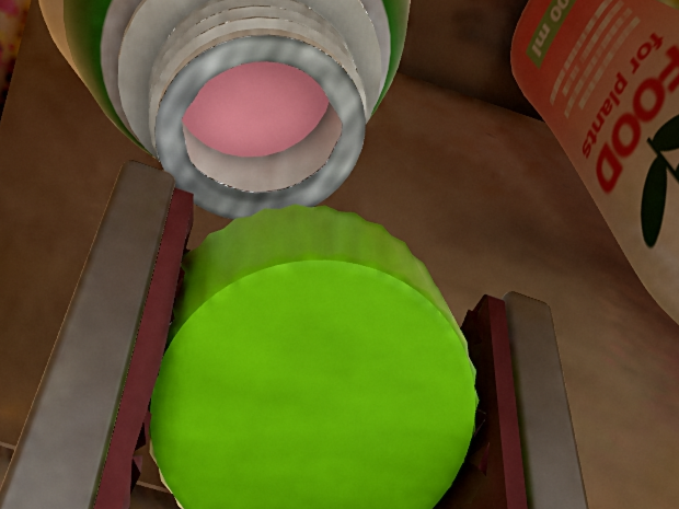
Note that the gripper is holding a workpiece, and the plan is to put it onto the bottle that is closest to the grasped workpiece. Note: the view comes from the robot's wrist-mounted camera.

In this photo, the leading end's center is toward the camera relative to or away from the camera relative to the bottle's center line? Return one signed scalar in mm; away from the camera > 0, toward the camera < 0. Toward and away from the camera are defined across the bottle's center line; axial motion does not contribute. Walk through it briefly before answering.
Leading end at [299, 350], bottle at [261, 132]
Gap along the axis ≈ 27.6 mm
Pushed straight on, it lands at [274, 210]
Its miss has a component of 78.3 px away from the camera
Scale that way ≈ 7.06 px/mm
Offset = 78.3 / 7.06 = 11.1 mm
Answer: 11.1
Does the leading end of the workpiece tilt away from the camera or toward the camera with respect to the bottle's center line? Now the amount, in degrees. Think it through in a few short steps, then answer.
If it were straight, the workpiece would be seen about 40° from end-on
It's seen about 22° from end-on
Its rear end leans 40 - 22 = 18° toward the camera, so its leading end points away from the camera
Answer: 18 degrees away
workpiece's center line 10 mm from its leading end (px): [308, 389]
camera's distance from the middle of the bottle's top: 13.6 cm
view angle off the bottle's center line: 29 degrees
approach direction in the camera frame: [-0.12, -0.53, 0.84]
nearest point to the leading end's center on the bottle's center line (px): [285, 265]
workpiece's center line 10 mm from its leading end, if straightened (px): [311, 416]
